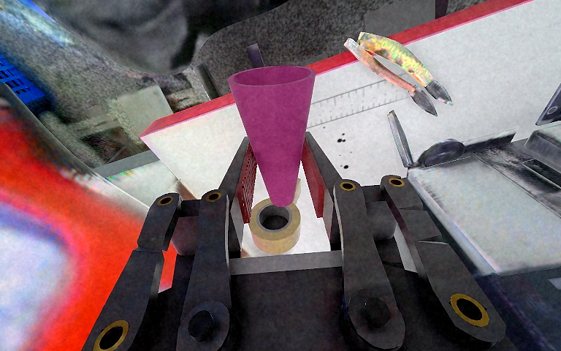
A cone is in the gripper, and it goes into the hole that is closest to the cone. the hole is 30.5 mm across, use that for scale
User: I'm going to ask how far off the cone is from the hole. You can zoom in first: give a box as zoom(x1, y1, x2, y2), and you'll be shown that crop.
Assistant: zoom(190, 120, 380, 310)
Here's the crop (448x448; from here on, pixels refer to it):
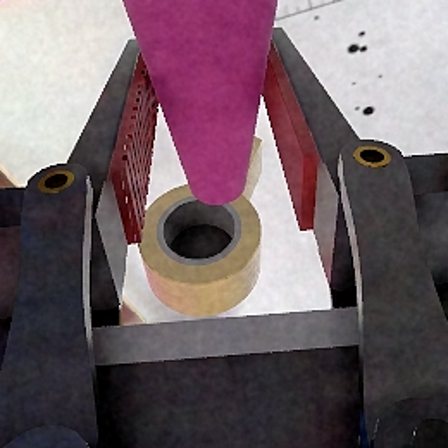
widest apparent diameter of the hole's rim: 72 px
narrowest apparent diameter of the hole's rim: 59 px
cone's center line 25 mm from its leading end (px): [212, 133]
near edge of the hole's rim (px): [201, 259]
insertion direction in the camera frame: [0.06, 0.75, 0.66]
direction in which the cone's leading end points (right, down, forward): [0.07, 0.77, 0.63]
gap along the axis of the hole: 2.68 cm
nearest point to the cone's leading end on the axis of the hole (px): [193, 185]
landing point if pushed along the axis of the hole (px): [220, 226]
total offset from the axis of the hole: 0.93 cm
